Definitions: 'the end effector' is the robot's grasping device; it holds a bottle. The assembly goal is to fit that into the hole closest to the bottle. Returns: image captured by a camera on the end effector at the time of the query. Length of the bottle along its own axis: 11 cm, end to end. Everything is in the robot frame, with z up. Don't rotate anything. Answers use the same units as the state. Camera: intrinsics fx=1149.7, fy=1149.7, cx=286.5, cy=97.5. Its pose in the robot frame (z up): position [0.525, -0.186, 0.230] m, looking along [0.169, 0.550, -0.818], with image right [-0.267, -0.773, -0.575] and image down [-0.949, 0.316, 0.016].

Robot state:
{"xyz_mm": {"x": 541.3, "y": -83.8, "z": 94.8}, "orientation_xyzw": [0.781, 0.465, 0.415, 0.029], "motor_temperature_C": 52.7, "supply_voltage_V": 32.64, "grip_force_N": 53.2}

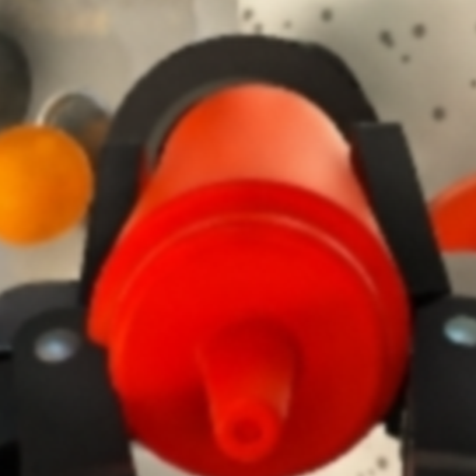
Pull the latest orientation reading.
[0.781, 0.465, 0.415, 0.029]
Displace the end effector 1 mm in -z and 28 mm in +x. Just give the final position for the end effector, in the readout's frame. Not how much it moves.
{"x": 569.3, "y": -83.8, "z": 93.8}
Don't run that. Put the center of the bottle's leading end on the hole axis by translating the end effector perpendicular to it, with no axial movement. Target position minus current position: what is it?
{"x": -2.0, "y": 1.4, "z": 0.5}
